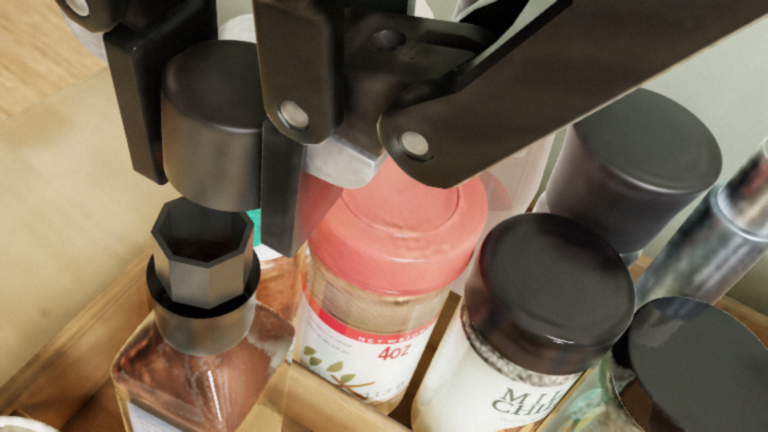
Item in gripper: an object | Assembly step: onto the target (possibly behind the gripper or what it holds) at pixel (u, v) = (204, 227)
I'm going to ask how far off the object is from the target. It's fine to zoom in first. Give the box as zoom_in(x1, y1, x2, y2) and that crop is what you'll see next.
zoom_in(100, 60, 390, 350)
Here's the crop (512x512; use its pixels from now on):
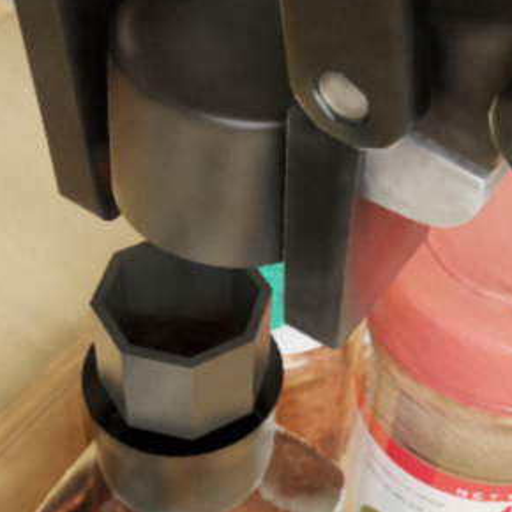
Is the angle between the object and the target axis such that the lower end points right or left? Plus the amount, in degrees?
3° left
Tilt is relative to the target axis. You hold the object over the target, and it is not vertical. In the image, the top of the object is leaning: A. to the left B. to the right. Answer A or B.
B
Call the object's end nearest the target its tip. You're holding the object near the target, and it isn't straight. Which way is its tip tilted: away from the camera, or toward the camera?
toward
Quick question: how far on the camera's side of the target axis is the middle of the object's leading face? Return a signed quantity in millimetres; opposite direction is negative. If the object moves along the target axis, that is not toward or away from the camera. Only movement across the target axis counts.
-1.0
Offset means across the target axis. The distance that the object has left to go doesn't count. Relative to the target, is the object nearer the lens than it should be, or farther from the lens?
Farther
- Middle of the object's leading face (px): (233, 183)
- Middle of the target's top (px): (183, 296)
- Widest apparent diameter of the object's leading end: 239 px
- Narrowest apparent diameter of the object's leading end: 157 px
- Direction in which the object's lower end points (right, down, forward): [-0.23, 0.68, 0.70]
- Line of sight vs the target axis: 38°
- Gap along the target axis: 18.9 mm
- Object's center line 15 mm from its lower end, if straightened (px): (234, 82)
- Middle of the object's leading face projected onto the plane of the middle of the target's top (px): (232, 289)
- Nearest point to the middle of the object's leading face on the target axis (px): (180, 189)
